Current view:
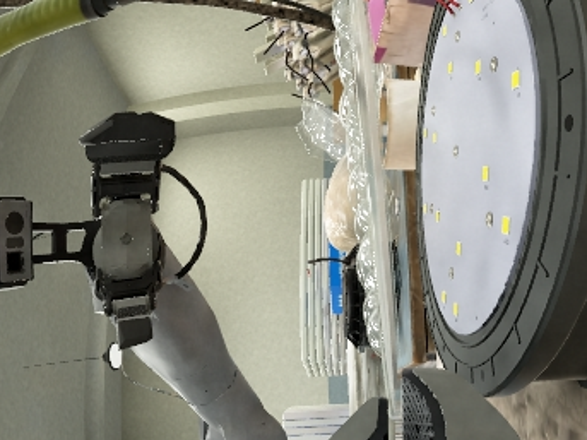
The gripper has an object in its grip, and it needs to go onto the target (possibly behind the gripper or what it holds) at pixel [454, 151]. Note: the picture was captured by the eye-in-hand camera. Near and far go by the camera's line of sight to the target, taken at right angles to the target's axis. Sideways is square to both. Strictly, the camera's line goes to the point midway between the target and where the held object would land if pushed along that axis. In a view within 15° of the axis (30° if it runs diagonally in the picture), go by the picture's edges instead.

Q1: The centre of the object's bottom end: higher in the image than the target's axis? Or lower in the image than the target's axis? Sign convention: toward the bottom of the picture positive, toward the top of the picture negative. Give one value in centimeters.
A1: 0.86
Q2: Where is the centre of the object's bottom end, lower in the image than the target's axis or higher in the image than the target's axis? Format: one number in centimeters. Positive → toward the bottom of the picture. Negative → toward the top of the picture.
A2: 0.86
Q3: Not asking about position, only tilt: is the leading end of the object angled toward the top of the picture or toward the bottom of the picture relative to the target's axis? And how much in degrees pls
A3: Up, 6°
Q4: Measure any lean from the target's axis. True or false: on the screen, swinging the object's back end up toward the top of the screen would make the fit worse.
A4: False
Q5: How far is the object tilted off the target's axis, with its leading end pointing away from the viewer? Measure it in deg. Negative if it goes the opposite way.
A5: -3
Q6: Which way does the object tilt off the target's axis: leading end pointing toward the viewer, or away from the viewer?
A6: Toward
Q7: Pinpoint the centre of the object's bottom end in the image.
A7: (371, 169)
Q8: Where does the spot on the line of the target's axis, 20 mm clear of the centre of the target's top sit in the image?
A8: (406, 149)
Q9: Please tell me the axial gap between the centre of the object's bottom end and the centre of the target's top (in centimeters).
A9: 3.39 cm
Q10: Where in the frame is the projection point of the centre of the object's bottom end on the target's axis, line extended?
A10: (371, 148)
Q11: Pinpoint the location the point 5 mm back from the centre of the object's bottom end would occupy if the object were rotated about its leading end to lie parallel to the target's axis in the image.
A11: (359, 169)
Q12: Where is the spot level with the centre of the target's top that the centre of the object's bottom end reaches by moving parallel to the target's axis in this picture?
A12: (454, 171)
